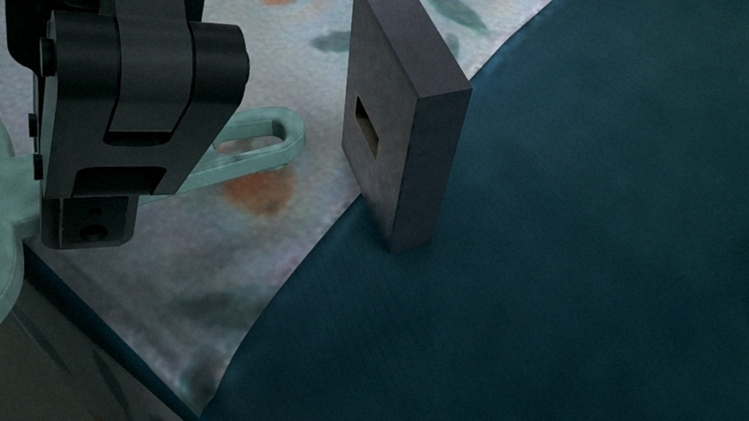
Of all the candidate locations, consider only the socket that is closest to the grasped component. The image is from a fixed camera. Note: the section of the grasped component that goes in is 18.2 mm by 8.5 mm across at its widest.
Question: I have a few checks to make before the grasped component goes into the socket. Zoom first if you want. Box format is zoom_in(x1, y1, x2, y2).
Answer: zoom_in(210, 0, 480, 270)
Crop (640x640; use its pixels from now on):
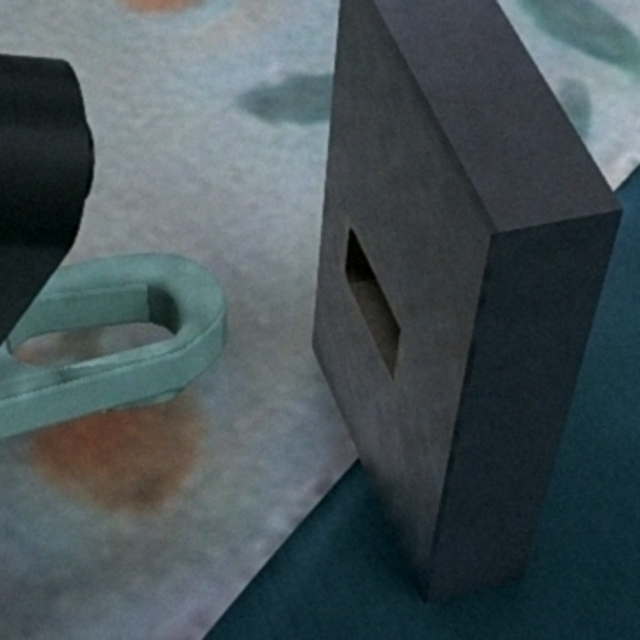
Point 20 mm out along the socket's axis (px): (221, 330)

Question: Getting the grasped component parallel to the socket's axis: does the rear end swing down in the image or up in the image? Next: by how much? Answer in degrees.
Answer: Up, 1 degree
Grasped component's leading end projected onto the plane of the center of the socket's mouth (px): (375, 275)
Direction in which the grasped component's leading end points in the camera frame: [0.94, -0.24, 0.26]

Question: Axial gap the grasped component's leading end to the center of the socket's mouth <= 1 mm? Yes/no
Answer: No

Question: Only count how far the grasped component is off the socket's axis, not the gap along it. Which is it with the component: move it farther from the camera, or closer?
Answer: Move it farther from the camera, 4.0 mm.

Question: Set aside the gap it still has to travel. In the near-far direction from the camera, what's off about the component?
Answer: It's too near the camera.

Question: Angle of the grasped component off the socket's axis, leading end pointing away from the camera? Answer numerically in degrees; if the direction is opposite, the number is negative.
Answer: -1
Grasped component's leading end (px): (224, 304)
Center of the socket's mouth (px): (371, 300)
